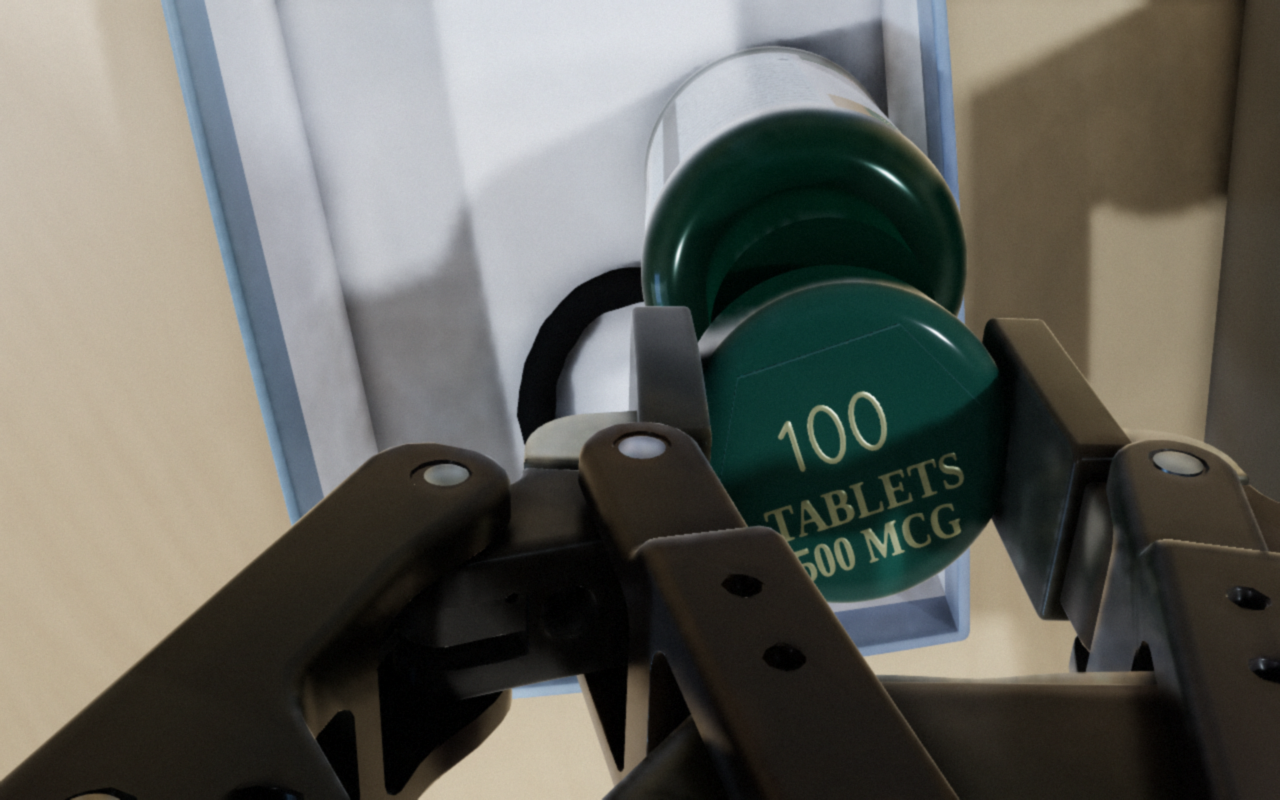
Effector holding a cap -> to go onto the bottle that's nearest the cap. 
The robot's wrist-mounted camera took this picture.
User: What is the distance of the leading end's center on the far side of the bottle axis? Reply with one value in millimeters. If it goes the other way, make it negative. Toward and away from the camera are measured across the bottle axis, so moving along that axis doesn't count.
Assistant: 7
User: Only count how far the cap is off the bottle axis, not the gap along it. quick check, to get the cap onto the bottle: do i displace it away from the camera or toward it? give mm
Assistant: toward the camera, 7 mm
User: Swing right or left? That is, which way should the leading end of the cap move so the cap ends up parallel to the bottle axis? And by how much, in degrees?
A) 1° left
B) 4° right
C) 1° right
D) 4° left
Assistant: B
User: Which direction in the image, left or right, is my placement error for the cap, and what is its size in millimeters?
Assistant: Left, 3 mm
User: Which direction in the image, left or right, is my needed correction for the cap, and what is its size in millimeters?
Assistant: Right, 3 mm
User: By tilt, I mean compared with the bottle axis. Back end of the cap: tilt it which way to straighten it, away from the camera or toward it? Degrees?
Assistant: Away from the camera, 6°
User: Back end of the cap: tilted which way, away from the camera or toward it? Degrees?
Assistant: Toward the camera, 6°
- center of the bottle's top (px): (823, 327)
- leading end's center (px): (827, 413)
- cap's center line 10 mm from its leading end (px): (839, 434)
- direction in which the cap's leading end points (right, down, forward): [-0.01, -0.25, 0.97]
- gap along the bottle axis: 12 mm
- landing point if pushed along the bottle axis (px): (817, 381)
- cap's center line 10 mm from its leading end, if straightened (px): (837, 444)
